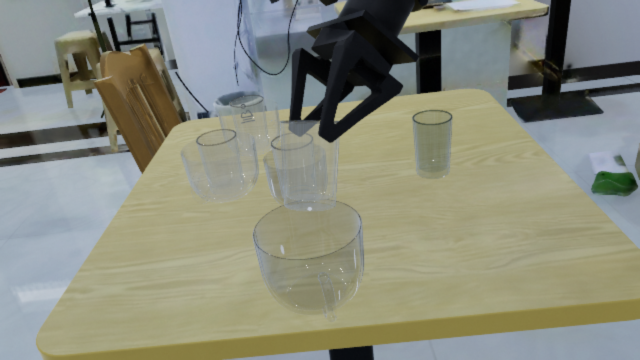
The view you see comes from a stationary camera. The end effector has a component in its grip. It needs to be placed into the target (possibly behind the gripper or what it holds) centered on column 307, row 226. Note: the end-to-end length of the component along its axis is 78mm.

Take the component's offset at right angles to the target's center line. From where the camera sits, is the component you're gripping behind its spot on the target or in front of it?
Behind

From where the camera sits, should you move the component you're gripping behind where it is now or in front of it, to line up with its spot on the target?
In front

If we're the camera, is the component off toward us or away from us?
away from us

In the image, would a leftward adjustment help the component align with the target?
Yes

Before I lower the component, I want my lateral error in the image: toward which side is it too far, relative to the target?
The right.

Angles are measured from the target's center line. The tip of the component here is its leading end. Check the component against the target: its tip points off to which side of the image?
Left

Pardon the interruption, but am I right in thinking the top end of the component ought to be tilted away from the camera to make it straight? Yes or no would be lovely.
No

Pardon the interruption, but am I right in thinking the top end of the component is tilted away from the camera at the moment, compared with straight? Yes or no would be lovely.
Yes
